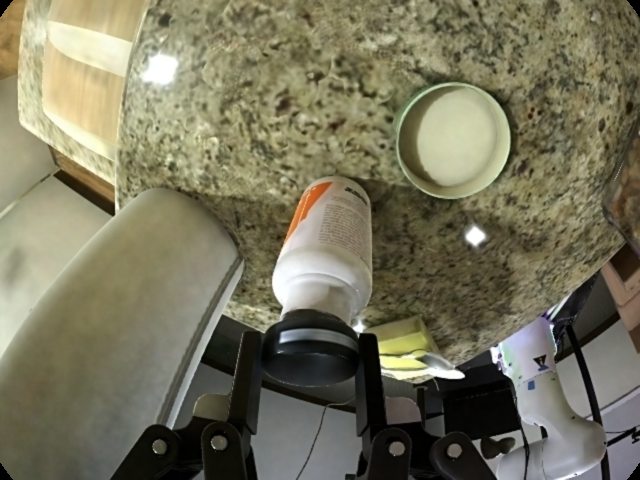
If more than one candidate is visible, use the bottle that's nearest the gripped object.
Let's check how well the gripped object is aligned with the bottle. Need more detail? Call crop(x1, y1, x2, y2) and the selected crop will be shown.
crop(230, 260, 380, 410)
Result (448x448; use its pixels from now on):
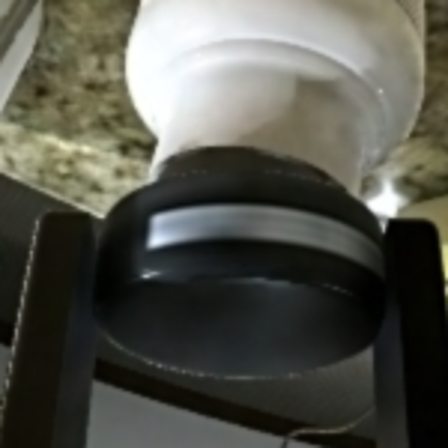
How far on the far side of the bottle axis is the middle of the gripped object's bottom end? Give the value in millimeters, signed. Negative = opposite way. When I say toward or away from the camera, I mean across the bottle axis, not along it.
-0.3
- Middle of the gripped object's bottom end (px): x=242, y=244
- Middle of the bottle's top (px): x=250, y=208
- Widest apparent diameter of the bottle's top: 213 px
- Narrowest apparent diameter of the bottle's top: 110 px
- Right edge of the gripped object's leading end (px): x=380, y=249
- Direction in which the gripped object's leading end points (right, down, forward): [0.00, -0.64, 0.77]
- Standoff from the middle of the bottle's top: 6.4 mm
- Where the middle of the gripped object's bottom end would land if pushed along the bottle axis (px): x=249, y=207
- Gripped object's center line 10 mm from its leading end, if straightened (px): x=230, y=305
